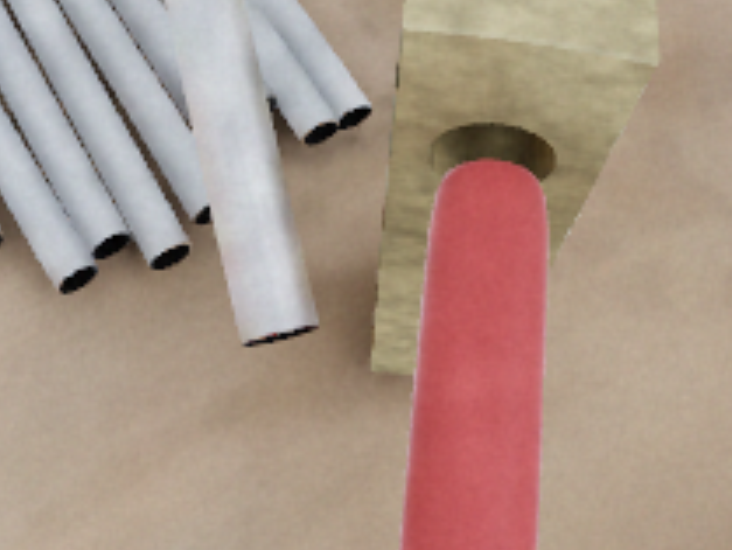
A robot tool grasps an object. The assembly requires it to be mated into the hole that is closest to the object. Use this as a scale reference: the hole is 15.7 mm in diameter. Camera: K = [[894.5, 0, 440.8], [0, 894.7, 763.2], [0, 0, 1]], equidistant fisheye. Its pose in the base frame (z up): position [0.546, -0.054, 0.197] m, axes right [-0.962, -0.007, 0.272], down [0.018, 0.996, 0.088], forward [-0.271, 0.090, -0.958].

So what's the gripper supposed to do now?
Tilt the object's back end 3.6 degrees further from the camera, pivoting on its leading end. Shift the object 5 mm further from the camera. Then push it straight in.
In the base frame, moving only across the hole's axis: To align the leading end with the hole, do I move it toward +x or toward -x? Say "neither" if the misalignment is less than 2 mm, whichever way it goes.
neither
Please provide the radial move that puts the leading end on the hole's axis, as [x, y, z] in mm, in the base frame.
[-1.5, 0.1, -5.3]
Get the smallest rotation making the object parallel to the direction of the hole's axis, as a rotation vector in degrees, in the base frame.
[-3, 0, 2]
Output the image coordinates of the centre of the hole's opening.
(491, 159)
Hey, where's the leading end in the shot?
(491, 186)
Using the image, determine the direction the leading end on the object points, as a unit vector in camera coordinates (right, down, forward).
[0.07, -1.00, -0.01]
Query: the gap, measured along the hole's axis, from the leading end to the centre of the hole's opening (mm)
8 mm
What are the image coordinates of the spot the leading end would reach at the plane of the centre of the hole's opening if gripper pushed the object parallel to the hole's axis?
(493, 134)
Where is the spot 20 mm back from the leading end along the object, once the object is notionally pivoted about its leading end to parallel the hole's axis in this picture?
(484, 339)
